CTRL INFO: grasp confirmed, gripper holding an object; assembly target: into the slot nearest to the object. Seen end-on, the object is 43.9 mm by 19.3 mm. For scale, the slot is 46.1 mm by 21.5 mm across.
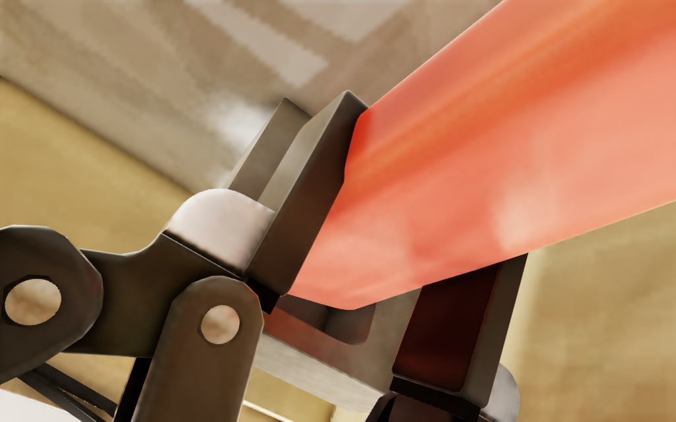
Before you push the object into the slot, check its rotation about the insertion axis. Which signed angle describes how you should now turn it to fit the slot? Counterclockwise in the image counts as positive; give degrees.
-12.6°

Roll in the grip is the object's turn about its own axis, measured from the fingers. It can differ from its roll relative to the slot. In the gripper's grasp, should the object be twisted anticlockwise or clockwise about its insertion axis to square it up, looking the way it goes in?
Clockwise

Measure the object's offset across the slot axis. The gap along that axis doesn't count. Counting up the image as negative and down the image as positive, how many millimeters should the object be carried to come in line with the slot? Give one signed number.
+6.6 mm

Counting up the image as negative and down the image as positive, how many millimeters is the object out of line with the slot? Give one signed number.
-6.6 mm
